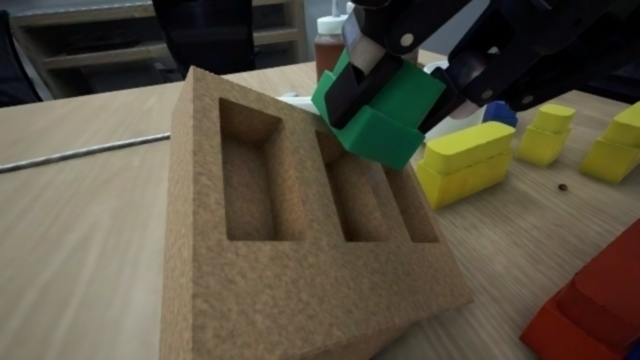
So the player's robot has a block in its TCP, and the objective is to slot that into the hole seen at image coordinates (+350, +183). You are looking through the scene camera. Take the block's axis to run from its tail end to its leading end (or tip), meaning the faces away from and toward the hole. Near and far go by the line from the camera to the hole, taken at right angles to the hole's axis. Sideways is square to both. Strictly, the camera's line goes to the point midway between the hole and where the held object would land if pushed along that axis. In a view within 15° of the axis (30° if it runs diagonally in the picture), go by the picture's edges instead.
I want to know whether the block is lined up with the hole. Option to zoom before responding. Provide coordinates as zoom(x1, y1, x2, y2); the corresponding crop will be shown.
zoom(210, 40, 480, 310)
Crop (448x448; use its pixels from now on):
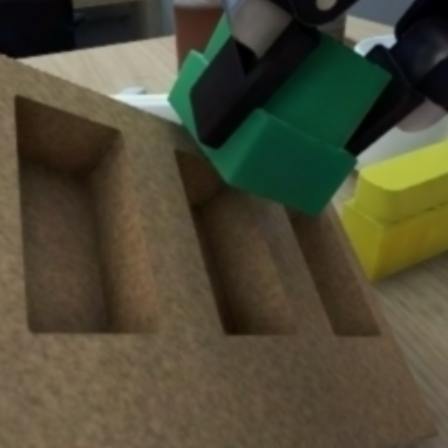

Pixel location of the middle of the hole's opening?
(233, 238)

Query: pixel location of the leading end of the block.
(233, 151)

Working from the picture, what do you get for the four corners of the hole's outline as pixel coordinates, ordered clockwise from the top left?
(172, 147), (240, 171), (299, 335), (224, 335)

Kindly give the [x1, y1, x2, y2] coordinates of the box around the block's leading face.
[165, 98, 319, 219]

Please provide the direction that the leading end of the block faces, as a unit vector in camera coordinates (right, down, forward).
[-0.45, 0.79, 0.42]

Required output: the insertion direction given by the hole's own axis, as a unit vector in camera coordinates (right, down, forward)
[-0.60, 0.50, 0.62]

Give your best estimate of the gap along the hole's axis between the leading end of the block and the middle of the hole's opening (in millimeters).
14

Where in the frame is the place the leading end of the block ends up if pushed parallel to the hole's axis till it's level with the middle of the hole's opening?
(204, 177)

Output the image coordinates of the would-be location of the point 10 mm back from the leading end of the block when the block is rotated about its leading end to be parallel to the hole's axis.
(255, 130)

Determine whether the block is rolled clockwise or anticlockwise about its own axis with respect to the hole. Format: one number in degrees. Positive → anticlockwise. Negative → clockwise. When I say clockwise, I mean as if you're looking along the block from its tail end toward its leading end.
-11

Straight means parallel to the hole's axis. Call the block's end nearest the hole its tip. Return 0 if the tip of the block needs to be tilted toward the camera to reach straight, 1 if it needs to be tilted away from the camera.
1

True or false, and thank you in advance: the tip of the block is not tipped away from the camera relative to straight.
True

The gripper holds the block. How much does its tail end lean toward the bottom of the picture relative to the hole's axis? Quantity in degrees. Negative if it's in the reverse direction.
-19

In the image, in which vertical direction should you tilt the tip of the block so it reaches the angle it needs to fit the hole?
Up
